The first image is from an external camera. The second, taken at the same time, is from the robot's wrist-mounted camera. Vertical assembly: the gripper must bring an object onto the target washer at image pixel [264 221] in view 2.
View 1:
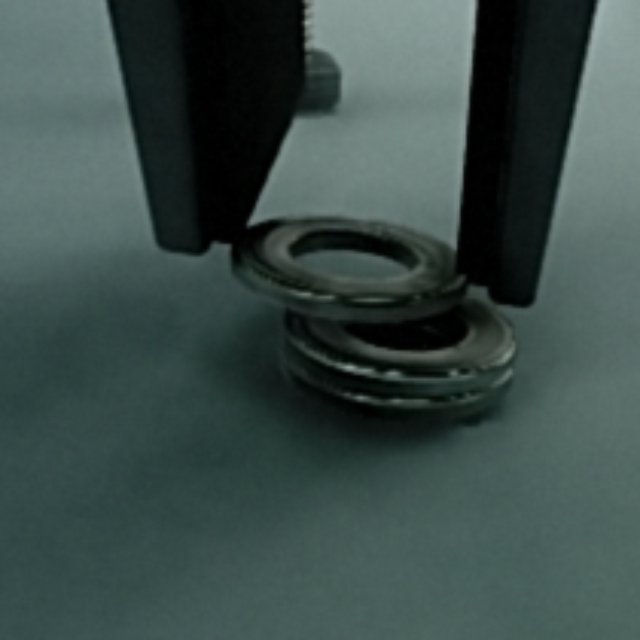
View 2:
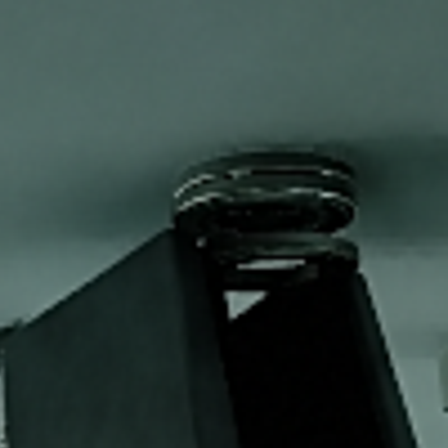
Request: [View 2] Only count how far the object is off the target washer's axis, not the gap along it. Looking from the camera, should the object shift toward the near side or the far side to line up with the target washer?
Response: Near side
